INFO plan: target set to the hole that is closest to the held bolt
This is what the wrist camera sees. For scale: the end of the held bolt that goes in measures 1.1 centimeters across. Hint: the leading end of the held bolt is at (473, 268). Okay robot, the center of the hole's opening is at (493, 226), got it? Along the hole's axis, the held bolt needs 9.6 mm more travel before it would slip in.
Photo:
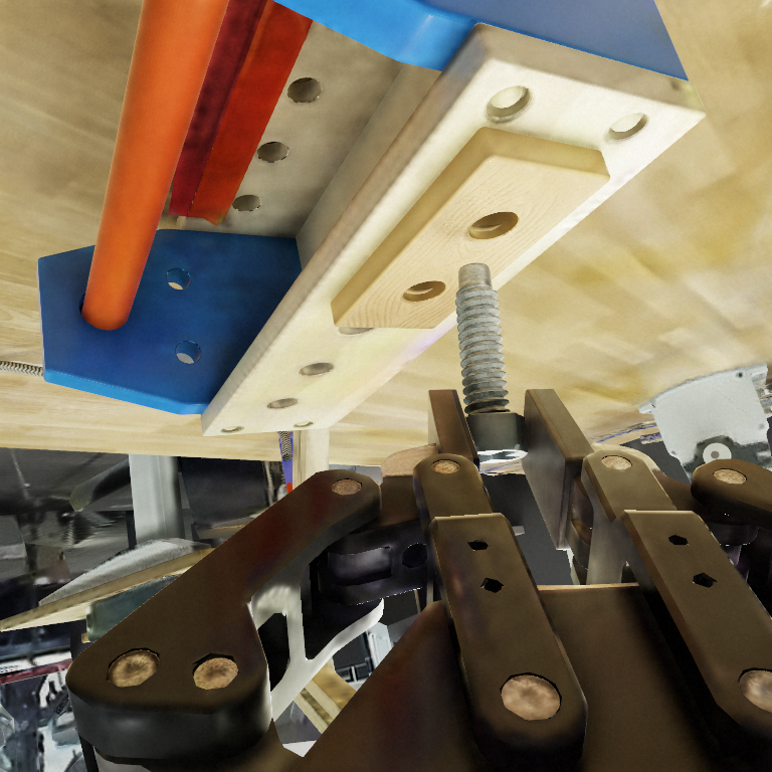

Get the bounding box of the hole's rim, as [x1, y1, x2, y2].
[469, 212, 518, 240]
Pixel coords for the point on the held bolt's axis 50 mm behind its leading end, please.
(491, 453)
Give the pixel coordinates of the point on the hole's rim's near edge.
(490, 214)
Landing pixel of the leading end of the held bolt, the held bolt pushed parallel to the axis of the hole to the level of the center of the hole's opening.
(464, 237)
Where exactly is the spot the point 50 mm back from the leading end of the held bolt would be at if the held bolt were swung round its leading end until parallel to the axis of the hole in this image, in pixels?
(524, 447)
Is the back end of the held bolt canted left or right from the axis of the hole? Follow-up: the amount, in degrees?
Left, 9°
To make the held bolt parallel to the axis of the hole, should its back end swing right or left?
Right
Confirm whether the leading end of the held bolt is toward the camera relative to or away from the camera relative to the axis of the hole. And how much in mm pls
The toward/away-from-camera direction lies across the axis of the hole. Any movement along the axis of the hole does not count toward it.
Away, 0.7 mm
